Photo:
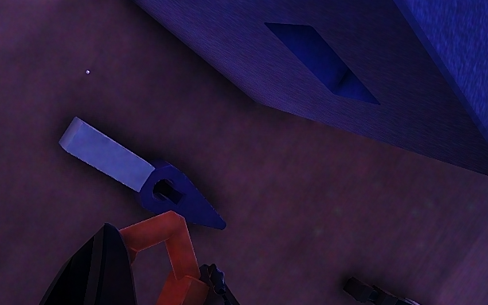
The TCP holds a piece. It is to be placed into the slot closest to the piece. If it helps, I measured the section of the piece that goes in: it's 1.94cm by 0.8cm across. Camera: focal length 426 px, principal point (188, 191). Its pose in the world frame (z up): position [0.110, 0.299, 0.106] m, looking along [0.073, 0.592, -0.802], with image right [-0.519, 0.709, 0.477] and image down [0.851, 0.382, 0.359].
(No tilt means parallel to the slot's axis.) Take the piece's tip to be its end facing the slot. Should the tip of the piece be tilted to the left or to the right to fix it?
The tip should be tilted to the right.
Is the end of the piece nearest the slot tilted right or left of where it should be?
left
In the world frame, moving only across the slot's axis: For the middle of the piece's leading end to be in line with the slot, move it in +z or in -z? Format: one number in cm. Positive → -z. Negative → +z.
-0.5
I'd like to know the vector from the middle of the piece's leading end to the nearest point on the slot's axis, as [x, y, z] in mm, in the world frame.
[0.0, 6.5, 4.8]
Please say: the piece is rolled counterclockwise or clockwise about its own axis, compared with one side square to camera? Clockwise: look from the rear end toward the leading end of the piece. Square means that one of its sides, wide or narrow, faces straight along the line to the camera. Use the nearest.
clockwise
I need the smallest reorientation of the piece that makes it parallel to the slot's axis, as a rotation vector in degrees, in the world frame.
[0, 19, 5]
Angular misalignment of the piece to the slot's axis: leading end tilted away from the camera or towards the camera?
away
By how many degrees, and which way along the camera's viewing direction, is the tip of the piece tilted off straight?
18° away from the camera
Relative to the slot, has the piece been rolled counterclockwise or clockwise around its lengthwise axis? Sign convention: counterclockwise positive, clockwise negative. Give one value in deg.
10
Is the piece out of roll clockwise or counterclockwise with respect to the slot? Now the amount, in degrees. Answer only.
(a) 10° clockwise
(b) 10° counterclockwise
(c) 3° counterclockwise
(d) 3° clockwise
b
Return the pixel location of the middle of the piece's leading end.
(176, 213)
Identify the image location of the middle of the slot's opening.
(324, 65)
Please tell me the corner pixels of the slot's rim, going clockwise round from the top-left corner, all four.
(262, 22), (311, 25), (382, 105), (333, 94)
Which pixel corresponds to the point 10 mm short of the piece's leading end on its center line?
(153, 267)
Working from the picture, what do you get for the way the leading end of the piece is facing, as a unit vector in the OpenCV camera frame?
[0.39, -0.89, 0.24]
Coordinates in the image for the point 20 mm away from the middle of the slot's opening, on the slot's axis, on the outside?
(260, 167)
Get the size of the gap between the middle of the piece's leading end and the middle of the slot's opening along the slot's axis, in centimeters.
3.4 cm
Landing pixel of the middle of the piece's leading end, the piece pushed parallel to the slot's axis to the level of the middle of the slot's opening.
(283, 40)
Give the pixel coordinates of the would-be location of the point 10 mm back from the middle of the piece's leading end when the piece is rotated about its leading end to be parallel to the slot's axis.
(147, 262)
